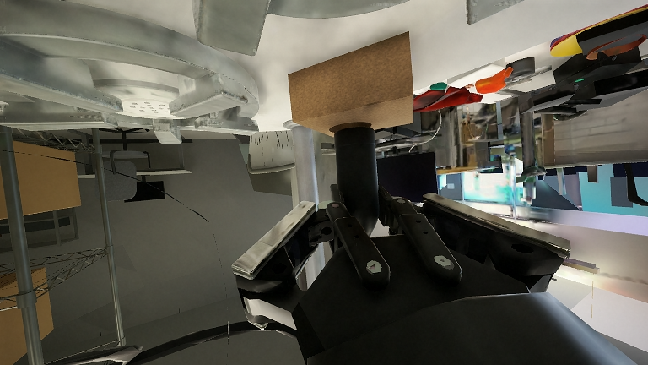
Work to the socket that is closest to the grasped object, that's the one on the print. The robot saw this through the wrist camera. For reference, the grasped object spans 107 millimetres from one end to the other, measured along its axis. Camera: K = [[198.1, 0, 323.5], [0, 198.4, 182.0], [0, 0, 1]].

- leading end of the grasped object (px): [353, 131]
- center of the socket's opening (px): [350, 127]
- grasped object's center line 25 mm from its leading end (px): [355, 163]
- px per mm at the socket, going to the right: 1.3
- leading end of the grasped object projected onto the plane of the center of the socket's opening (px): [353, 126]

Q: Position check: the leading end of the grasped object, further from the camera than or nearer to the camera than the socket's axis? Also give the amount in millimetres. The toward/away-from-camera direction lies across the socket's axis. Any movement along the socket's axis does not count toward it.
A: Unclear from this view: somewhere between 12 mm nearer and 4 mm further. I'd look again from closer, or from another side.

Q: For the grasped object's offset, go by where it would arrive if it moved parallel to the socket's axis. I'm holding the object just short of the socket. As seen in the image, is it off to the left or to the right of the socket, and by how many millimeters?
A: To the right, 3 mm

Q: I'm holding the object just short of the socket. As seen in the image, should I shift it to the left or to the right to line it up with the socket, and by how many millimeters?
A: To the left, 3 mm
